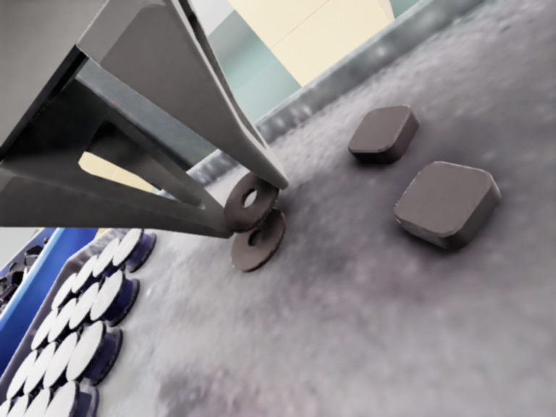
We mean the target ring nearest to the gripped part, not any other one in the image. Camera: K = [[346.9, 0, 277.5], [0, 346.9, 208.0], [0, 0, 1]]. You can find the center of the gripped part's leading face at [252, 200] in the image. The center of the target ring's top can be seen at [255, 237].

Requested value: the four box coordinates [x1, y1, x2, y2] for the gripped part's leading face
[226, 169, 280, 233]

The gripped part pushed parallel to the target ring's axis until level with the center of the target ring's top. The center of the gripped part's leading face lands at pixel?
[268, 213]

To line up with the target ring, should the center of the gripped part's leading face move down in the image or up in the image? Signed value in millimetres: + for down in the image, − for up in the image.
11.2

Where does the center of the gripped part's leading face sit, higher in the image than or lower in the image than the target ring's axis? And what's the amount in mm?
higher, 11.2 mm

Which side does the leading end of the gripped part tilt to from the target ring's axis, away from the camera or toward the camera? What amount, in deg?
away, 4.7 degrees

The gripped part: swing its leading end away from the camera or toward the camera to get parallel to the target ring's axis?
toward

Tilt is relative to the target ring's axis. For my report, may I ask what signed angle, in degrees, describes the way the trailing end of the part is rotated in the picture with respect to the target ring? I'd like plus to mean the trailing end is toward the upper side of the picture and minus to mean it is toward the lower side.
-2.8°
